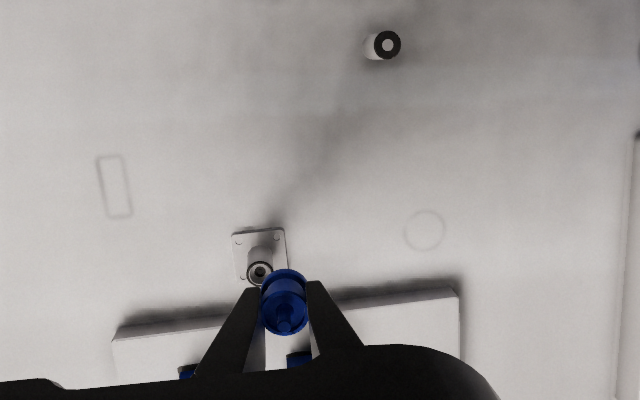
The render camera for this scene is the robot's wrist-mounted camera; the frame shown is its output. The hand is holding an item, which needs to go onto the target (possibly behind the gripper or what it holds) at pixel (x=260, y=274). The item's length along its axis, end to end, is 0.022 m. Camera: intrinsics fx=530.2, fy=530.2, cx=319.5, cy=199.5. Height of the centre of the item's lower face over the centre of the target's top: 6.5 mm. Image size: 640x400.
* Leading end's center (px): (285, 290)
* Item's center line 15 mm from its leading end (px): (284, 314)
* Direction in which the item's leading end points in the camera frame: [-0.05, -0.25, 0.97]
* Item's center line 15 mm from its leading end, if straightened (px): (287, 314)
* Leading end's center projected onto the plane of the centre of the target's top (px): (284, 282)
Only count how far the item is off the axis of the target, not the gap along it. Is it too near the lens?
No
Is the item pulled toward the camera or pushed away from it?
pushed
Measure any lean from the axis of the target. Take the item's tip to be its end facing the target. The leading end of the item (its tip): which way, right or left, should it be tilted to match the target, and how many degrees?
Left, 3.3°
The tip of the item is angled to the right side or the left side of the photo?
It is angled to the right side.
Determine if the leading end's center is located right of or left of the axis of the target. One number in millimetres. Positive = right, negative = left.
7.2
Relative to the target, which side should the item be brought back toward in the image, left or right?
Left
